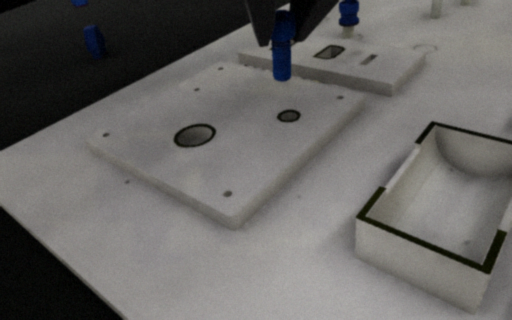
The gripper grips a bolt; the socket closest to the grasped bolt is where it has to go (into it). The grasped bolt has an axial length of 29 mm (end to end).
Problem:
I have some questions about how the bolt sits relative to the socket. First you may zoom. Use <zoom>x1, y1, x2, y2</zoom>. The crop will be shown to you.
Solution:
<zoom>190, 0, 400, 210</zoom>
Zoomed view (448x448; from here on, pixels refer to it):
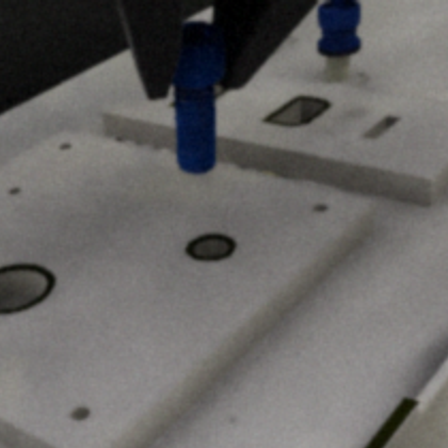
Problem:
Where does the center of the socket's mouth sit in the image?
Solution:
(211, 247)
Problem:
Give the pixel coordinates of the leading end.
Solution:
(196, 164)
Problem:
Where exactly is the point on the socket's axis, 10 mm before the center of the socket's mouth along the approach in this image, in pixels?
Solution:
(208, 210)
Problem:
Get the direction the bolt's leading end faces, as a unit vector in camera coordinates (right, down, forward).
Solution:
[0.08, 0.73, 0.68]
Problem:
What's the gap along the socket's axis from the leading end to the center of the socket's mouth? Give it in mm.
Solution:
26.5 mm
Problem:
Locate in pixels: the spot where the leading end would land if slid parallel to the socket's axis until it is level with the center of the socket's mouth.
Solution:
(205, 268)
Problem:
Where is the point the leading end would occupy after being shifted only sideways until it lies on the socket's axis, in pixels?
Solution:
(202, 145)
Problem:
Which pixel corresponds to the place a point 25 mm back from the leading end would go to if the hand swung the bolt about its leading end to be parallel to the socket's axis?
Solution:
(186, 47)
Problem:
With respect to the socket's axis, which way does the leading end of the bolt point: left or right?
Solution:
Left
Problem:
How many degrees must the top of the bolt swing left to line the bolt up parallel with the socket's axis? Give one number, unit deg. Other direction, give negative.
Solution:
3
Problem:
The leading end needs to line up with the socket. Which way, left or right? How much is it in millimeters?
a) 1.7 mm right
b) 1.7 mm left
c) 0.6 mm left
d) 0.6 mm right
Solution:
a
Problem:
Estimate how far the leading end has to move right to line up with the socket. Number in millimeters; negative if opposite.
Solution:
1.7
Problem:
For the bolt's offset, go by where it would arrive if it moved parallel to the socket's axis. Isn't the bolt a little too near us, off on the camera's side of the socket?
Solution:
Yes
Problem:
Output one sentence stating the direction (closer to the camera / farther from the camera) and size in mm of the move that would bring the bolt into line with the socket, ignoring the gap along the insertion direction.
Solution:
Move it 9.2 mm farther from the camera.
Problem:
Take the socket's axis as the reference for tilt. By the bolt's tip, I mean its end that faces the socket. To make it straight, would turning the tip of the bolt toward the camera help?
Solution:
Yes
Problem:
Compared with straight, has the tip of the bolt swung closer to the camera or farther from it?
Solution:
farther
